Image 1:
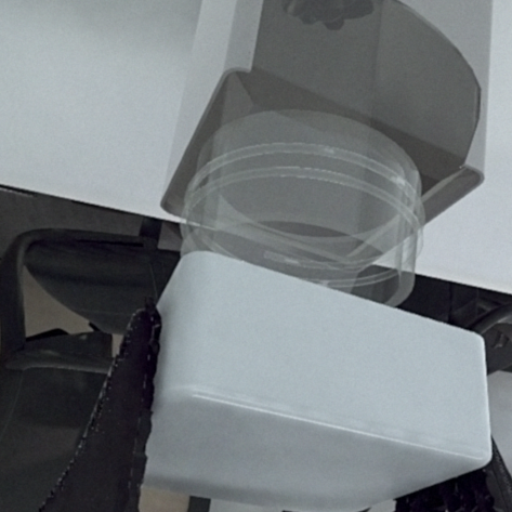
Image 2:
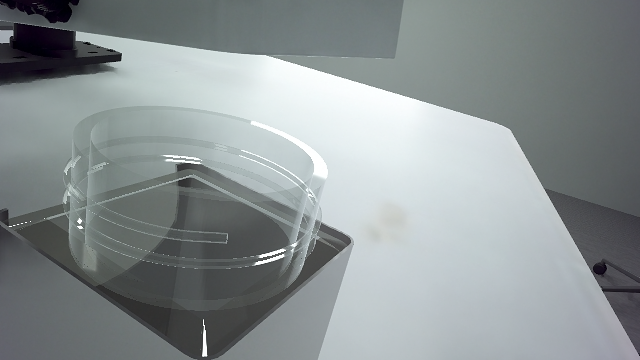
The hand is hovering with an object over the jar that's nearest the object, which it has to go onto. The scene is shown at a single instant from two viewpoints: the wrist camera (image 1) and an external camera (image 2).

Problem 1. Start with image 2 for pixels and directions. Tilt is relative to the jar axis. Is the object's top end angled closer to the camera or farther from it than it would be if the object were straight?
It's angled farther from the camera.
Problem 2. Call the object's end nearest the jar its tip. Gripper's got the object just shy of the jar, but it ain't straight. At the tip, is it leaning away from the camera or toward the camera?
Toward
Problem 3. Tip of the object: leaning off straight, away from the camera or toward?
Toward
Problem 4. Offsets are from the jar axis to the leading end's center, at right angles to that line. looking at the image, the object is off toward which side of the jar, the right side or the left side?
the left side
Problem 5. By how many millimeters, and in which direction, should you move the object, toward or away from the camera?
1.2 mm toward the camera
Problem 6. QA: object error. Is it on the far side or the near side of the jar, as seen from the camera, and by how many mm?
Far side, 1.2 mm
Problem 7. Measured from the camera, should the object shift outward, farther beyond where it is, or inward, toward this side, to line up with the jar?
Inward
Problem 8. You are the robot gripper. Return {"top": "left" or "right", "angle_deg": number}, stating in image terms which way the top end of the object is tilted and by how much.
{"top": "left", "angle_deg": 7}
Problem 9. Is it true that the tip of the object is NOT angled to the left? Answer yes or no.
yes
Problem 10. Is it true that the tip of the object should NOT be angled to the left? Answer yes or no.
no
